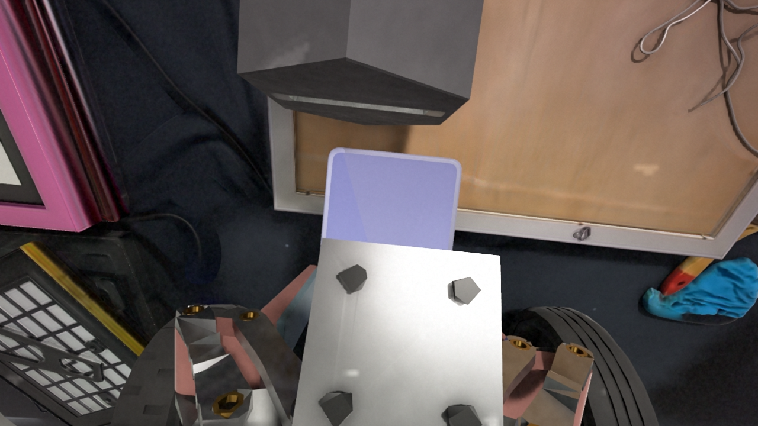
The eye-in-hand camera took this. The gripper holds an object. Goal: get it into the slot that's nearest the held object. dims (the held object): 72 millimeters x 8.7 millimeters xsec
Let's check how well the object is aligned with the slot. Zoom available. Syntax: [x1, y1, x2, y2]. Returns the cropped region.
[200, 0, 540, 340]
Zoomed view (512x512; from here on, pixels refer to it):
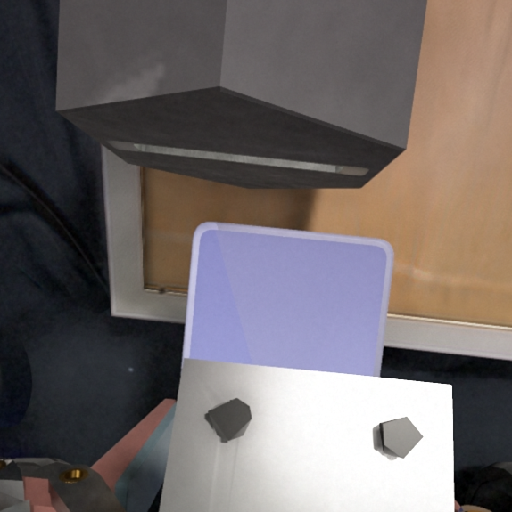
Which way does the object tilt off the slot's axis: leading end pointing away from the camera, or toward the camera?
away
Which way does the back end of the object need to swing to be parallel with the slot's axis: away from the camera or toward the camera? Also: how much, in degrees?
away, 3 degrees
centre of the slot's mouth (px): x=239, y=158
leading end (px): x=294, y=231
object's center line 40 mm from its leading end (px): x=283, y=340
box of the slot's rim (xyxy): [132, 143, 343, 172]
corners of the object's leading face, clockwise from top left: x=199, y=219, x=391, y=238, x=384, y=241, x=203, y=223
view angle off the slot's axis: 77 degrees
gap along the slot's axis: 22.9 mm
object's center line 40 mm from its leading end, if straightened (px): x=282, y=339
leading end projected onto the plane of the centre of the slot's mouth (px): x=301, y=165
